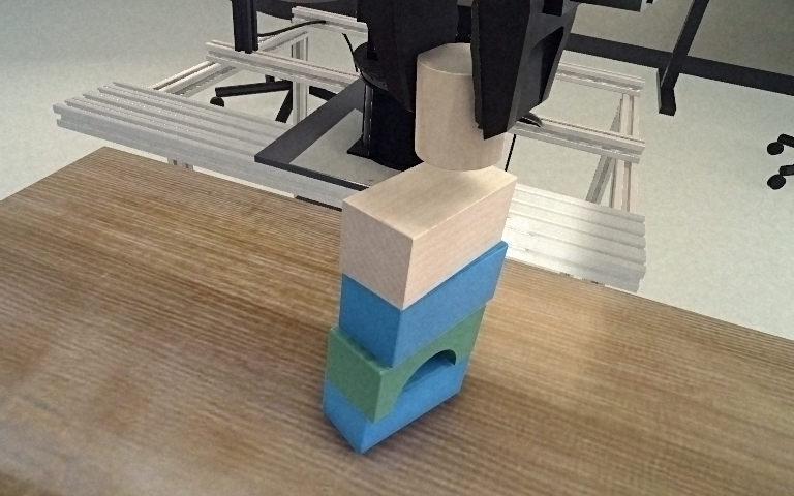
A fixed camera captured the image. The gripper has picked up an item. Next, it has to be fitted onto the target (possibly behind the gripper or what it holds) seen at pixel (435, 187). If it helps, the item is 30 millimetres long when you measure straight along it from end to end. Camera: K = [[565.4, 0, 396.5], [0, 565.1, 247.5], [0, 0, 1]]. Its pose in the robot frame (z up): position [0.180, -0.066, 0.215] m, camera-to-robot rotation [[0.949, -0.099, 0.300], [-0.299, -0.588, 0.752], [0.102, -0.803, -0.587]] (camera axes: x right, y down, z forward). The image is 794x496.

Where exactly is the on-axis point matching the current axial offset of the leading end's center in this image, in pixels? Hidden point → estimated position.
[442, 147]
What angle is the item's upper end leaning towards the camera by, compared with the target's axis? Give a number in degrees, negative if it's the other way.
1
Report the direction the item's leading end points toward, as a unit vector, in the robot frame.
[0.09, -0.03, -1.00]
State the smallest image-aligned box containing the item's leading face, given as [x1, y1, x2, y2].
[414, 131, 502, 171]
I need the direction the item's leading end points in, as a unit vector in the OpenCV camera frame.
[-0.01, 0.81, 0.59]
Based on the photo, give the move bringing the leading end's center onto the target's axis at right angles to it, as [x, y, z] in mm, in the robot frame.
[-4.7, 2.5, 0.0]
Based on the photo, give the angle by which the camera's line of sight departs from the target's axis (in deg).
61
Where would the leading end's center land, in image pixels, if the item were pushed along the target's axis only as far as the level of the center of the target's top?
[451, 189]
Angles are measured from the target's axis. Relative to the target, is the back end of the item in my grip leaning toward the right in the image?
No
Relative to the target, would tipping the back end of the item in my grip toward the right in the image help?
Yes
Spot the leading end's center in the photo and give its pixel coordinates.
[458, 150]
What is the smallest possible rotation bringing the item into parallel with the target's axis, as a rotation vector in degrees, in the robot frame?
[1, 5, 0]
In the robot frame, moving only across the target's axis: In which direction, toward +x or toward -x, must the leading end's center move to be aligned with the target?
-x
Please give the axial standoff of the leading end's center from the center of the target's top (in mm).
15
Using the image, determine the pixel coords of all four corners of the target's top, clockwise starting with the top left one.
[341, 198], [453, 146], [518, 176], [412, 239]
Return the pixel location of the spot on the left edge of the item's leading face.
[414, 147]
